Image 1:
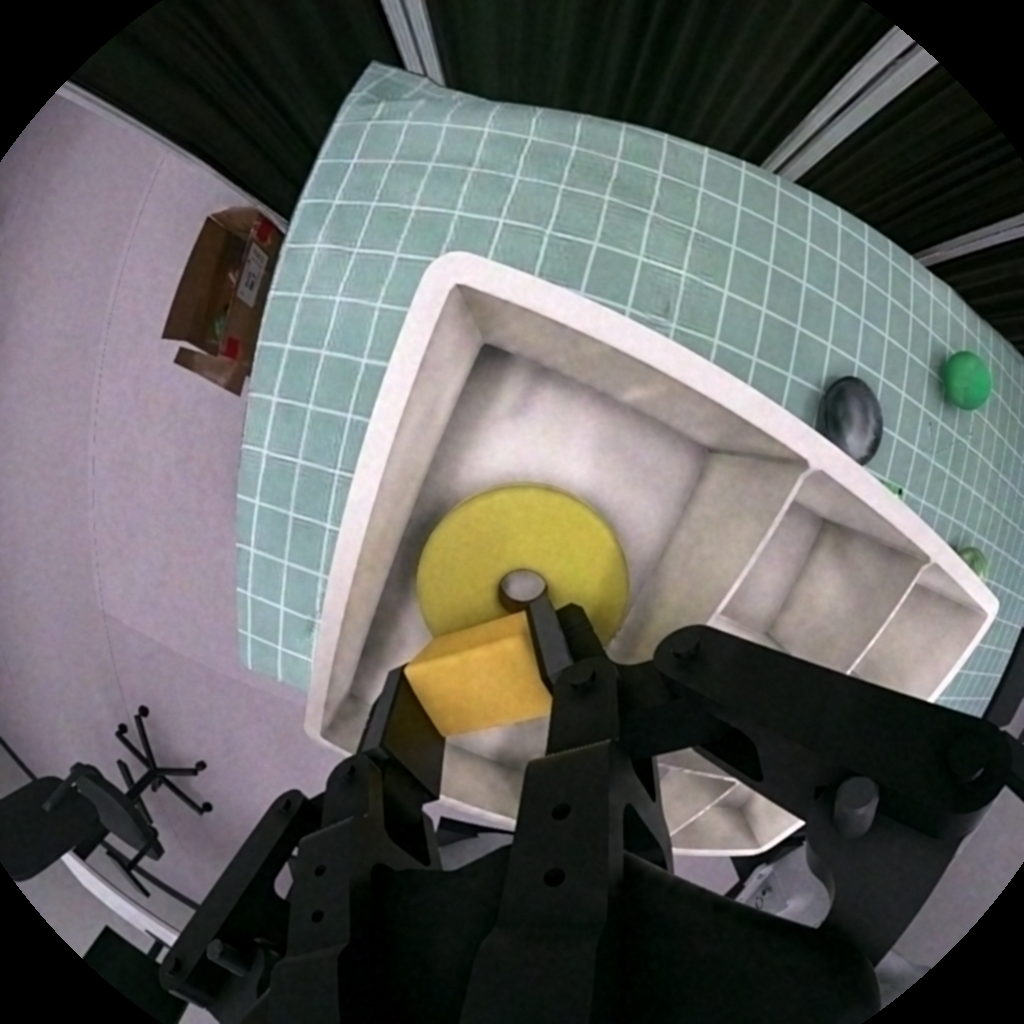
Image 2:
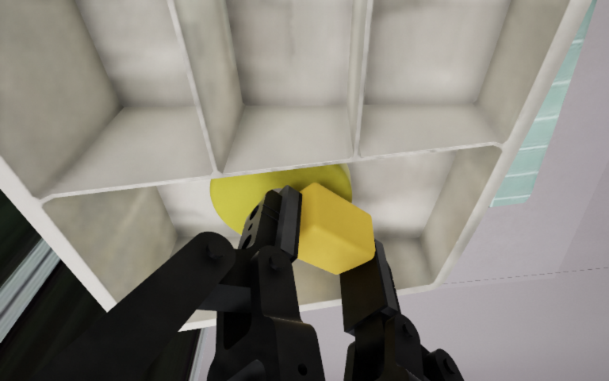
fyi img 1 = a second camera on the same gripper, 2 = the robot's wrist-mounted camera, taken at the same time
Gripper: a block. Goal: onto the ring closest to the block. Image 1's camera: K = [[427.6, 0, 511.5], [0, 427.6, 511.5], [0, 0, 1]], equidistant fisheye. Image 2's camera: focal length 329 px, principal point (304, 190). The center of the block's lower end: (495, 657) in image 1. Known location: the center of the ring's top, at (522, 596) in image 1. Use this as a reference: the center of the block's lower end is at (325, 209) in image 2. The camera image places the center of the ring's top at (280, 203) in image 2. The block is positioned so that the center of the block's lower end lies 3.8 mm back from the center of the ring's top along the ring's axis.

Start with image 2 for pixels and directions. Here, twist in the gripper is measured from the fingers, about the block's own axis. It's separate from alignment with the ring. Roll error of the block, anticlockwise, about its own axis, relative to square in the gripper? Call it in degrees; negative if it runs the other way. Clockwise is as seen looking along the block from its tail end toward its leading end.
-6

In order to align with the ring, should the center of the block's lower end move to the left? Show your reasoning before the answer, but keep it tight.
Leading end at (325, 209), ring at (280, 203)
Gap along the axis ≈ 3.8 mm
Pushed straight on, it lands at (325, 203)
Its miss has a component of 45.0 px to the right
Scale that way ≈ 2.19 px/mm
Offset = 45.0 / 2.19 = 20.5 mm
=> Yes

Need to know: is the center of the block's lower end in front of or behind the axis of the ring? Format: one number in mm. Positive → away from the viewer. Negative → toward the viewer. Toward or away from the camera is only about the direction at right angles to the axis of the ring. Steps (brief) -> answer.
Image 2: leading end at (325, 209), ring at (280, 203)
Image 1: leading end at (495, 657), ring at (522, 596)
Let g be the gap along the axis, d the offset away from image 2's camera, and s the offset to the right in image 2
s ≈ 20.5 mm
In image 2 it looks 0.1 mm out along the axis: 0.7 g + 0.71 d - 0.07 s = 0.1
In image 1 it looks -7.7 mm across the axis (right is positive): -0.9 d - 0.44 s = -7.7
Solving: g = 3.7 mm, d = -1.5 mm
=> -1.5

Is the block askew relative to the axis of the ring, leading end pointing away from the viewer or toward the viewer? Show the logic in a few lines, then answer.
If it were straight, the block would be seen about 45° from end-on
It's seen about 55° from end-on
Its tail end leans 55 - 45 = 10° away from the viewer, so its leading end points toward the viewer
=> Toward

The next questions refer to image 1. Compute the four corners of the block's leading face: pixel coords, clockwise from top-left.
(430, 638), (535, 605), (564, 675), (460, 701)

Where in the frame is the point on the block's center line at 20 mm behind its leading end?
(478, 689)

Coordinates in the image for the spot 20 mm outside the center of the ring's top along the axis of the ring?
(521, 626)

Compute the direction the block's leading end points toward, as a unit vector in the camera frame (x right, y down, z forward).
[0.19, -0.11, 0.98]

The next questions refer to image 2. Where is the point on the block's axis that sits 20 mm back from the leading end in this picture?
(326, 249)

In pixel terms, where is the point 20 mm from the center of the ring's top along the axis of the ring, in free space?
(276, 237)

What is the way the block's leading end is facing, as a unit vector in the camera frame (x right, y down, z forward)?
[0.03, -0.79, 0.62]

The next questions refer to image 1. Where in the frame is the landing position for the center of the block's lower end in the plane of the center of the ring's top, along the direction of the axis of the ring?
(496, 651)

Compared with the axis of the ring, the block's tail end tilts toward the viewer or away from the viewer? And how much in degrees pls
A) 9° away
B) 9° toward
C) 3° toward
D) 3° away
C
